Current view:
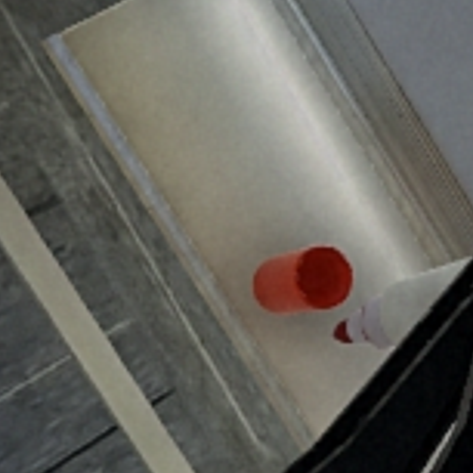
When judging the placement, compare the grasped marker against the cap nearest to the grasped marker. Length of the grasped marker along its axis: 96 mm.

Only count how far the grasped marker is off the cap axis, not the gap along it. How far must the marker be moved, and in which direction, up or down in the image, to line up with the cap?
9 mm up

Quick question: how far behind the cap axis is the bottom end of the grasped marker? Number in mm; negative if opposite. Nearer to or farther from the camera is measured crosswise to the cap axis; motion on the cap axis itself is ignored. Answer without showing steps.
1

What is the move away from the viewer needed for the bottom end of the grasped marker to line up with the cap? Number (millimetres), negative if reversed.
-1

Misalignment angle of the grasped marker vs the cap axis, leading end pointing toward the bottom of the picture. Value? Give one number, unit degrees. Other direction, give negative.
6.0

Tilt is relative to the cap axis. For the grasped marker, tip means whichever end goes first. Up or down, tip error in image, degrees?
Down 6.0°

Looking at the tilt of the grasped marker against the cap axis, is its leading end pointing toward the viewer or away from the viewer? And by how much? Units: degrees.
toward, 11.3°
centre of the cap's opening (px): (323, 277)
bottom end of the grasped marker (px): (336, 334)
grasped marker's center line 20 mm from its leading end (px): (407, 315)
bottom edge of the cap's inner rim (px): (326, 304)
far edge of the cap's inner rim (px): (348, 274)
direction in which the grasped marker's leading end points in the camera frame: [-0.56, 0.24, 0.79]
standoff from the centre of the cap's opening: 1 mm
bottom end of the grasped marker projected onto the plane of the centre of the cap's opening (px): (333, 334)
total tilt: 12.8°
